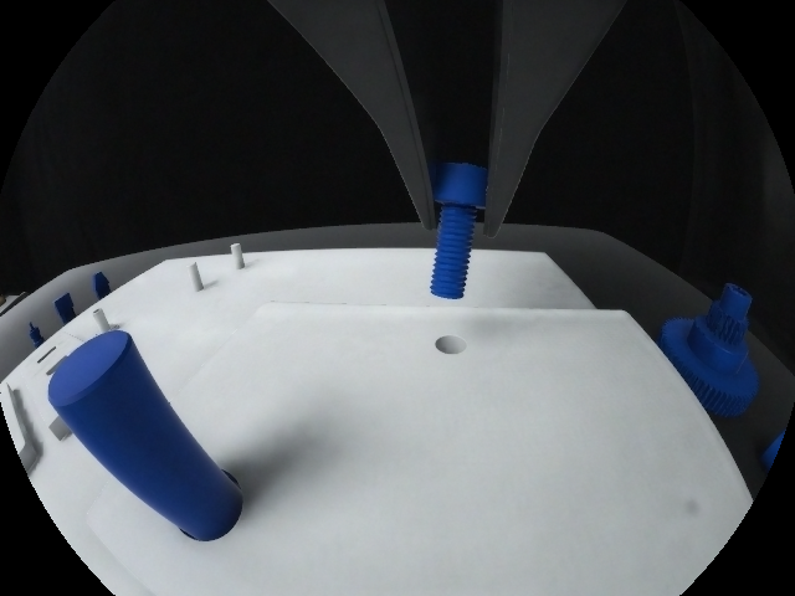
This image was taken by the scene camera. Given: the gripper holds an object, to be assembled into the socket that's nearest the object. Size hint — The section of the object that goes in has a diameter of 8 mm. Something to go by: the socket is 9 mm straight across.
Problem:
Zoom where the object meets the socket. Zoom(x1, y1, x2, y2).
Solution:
zoom(270, 190, 560, 480)
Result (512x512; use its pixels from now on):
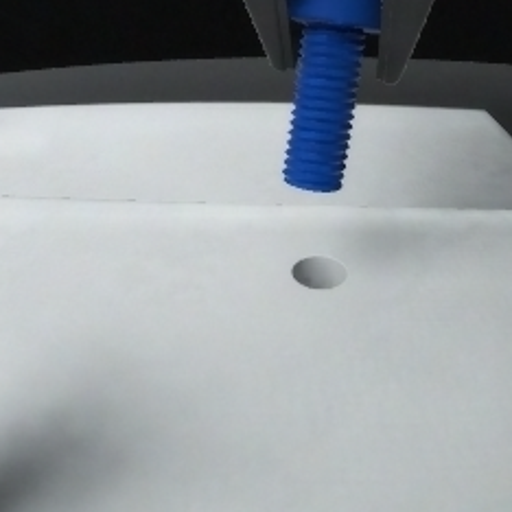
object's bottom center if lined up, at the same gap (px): (326, 157)
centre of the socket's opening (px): (319, 271)
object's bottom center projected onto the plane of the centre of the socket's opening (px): (305, 304)
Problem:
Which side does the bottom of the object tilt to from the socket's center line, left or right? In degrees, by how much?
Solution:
left, 7°
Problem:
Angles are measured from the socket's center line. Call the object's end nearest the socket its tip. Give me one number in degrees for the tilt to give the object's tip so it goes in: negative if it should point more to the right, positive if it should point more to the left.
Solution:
-7°
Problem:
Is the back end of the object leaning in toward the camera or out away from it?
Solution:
away
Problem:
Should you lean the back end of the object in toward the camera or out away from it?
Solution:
toward
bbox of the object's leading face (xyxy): [280, 173, 342, 192]
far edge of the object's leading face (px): (311, 175)
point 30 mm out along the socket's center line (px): (328, 93)
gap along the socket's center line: 20.5 mm
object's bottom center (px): (311, 182)
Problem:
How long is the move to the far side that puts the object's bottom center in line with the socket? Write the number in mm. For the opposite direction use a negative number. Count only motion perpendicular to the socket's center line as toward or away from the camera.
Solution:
8.5
